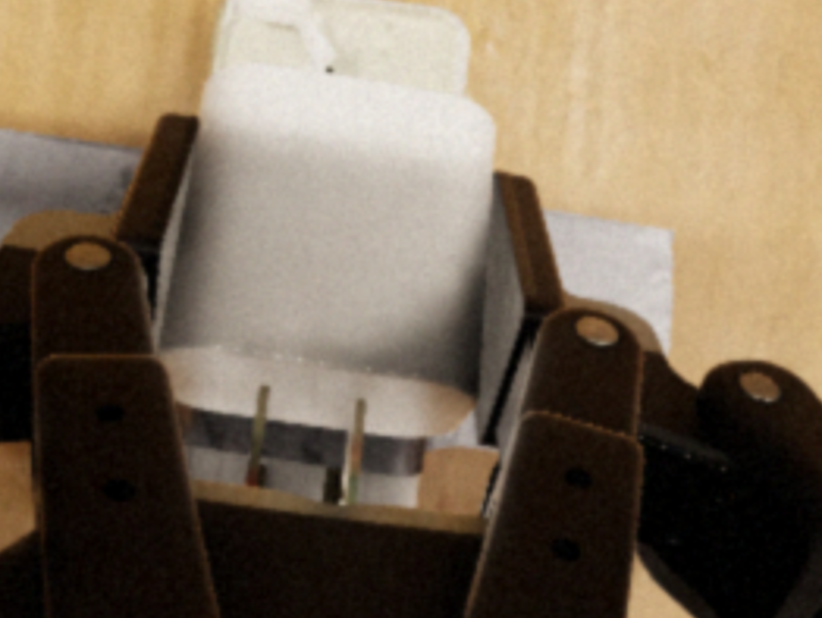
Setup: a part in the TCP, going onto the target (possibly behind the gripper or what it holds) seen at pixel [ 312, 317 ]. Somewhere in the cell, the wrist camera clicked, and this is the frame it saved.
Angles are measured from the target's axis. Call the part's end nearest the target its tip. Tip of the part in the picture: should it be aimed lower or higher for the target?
higher
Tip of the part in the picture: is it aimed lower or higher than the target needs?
lower
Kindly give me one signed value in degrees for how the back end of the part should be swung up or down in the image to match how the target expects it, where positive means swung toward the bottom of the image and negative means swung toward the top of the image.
+20°
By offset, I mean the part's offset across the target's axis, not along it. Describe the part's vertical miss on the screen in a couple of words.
Too far up
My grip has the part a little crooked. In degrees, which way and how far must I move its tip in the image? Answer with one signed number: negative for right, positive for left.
-6°
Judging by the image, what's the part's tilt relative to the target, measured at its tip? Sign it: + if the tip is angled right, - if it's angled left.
-6°
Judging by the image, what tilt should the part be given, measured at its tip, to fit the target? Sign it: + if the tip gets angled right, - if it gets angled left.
6°
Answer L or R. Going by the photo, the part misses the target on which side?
R
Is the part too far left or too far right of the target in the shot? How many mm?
Right, 0.9 mm
